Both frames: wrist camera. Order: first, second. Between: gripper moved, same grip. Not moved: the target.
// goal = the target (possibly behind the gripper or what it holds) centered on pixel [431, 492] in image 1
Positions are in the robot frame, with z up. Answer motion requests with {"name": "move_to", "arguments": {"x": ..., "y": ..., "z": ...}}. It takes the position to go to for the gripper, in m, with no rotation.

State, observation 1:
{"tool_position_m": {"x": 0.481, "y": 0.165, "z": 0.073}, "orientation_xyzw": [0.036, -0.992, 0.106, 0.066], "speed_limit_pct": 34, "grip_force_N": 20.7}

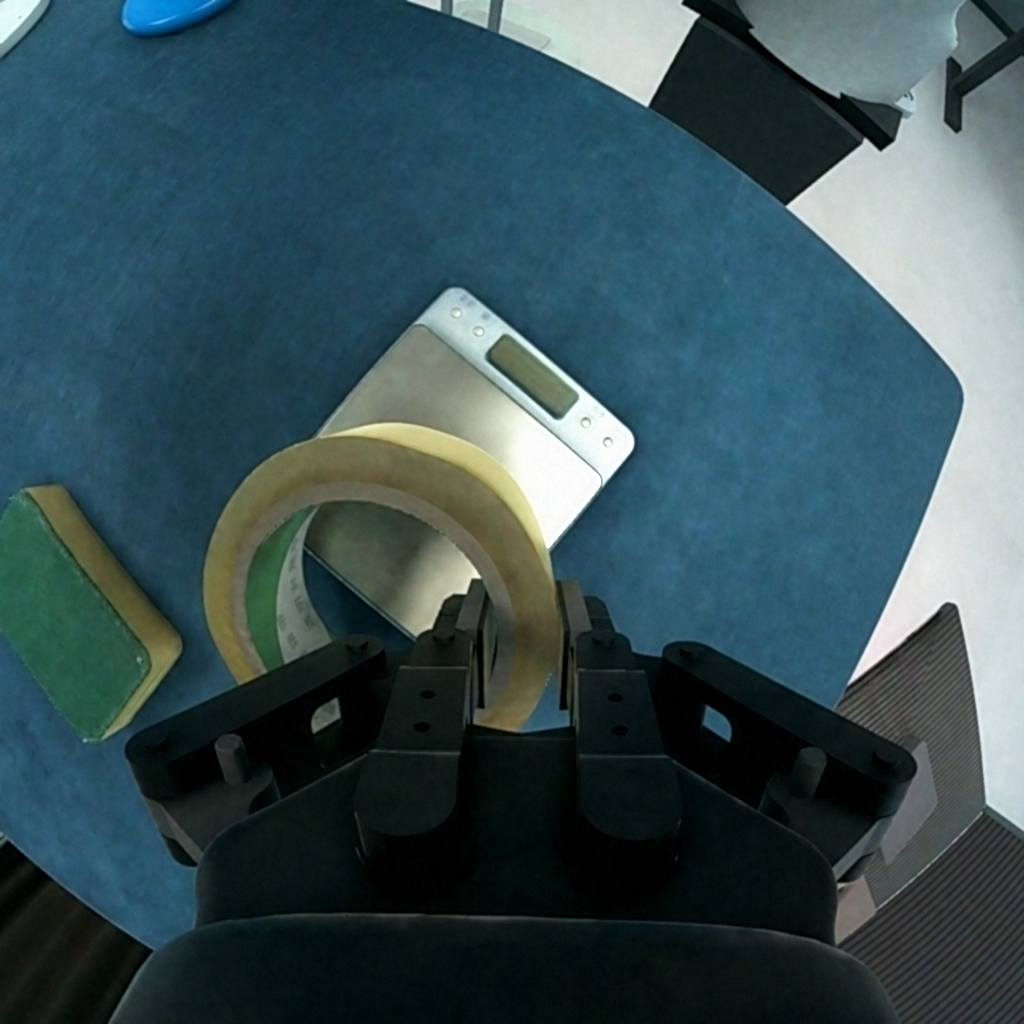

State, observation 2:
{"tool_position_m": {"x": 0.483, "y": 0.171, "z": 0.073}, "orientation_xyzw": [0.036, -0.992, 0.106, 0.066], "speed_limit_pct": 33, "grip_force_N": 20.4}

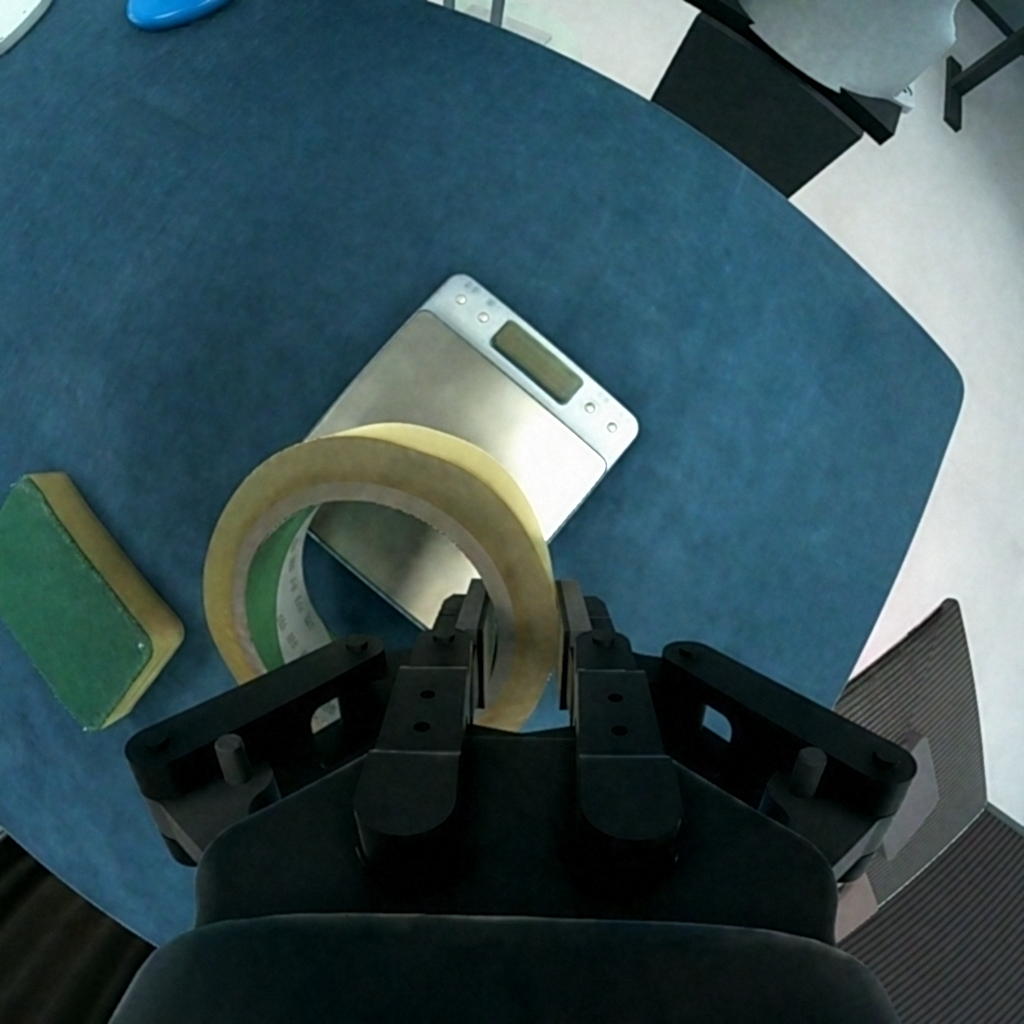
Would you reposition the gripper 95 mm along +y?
{"name": "move_to", "arguments": {"x": 0.483, "y": 0.266, "z": 0.073}}
